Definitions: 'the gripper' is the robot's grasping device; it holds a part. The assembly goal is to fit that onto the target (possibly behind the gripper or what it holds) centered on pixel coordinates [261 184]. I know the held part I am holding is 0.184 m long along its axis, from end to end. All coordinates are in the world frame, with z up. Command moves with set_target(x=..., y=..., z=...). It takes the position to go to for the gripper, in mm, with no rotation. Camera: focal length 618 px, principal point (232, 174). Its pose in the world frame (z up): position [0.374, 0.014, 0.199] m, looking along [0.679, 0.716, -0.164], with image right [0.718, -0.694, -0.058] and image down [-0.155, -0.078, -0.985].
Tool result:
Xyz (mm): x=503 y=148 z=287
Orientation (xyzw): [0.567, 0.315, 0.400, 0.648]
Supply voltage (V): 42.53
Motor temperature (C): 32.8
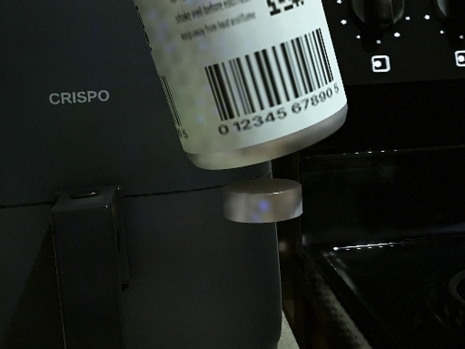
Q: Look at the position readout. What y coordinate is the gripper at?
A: 148
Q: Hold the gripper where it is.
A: set_target(x=503, y=148, z=287)
